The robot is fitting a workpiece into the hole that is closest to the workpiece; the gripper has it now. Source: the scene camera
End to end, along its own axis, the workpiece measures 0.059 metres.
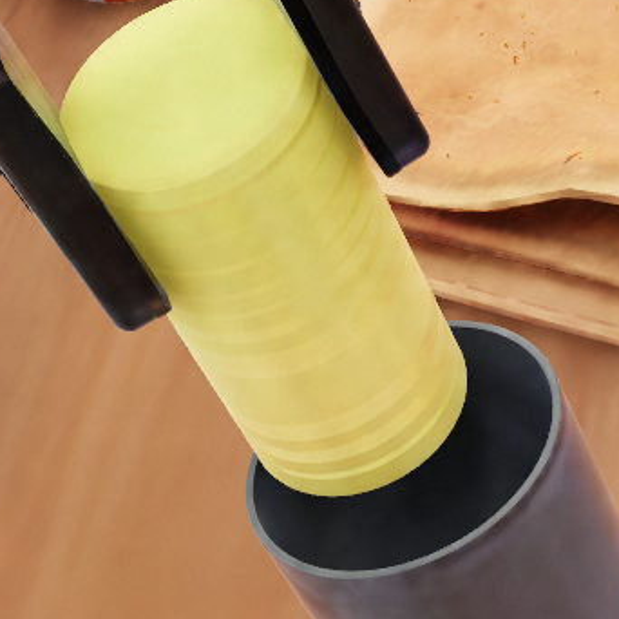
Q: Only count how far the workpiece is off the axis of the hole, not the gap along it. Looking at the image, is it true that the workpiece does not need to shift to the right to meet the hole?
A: No

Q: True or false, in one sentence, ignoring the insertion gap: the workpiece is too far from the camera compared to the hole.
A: True, it is too far from the camera.

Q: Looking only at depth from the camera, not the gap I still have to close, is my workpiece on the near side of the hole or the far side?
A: It's on the far side.

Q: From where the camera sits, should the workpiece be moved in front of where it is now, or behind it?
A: in front

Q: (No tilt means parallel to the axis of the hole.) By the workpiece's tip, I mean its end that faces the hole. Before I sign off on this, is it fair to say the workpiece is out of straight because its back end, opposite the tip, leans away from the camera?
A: No

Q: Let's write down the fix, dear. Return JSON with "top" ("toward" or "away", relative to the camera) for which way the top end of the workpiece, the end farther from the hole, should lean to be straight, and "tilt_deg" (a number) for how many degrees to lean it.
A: {"top": "away", "tilt_deg": 8}

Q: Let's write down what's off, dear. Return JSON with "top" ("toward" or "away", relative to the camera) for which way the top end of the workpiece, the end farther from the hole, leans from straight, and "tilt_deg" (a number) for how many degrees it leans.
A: {"top": "toward", "tilt_deg": 8}
